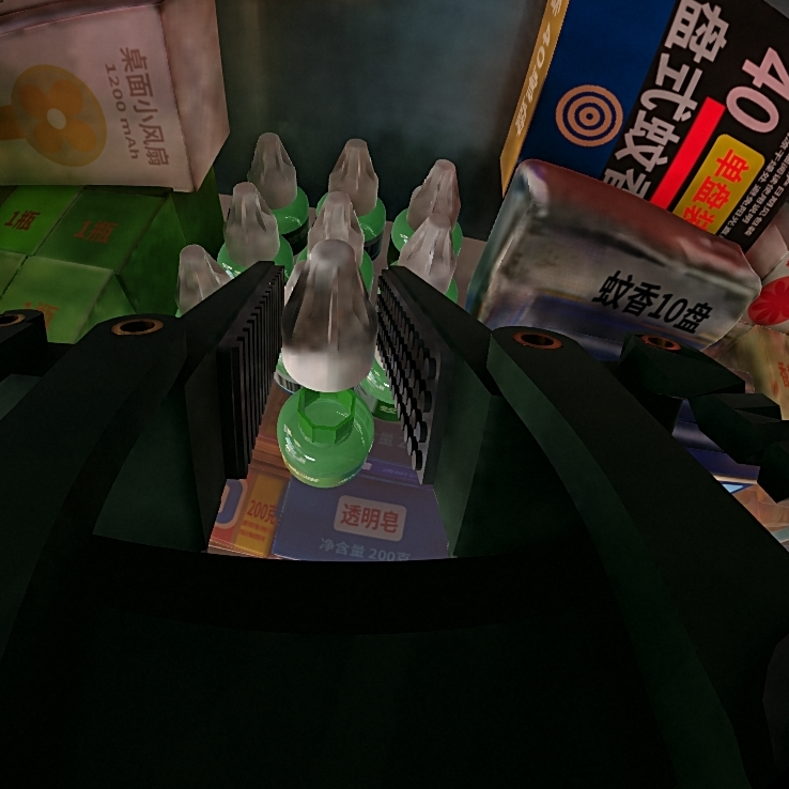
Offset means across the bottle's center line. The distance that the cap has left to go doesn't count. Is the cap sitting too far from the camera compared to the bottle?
Yes
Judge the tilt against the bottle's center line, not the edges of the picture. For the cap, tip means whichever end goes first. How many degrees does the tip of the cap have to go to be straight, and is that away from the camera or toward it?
8°, away from the camera
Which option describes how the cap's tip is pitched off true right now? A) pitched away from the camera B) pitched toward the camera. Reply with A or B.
B
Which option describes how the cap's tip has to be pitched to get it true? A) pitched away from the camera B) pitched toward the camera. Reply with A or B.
A
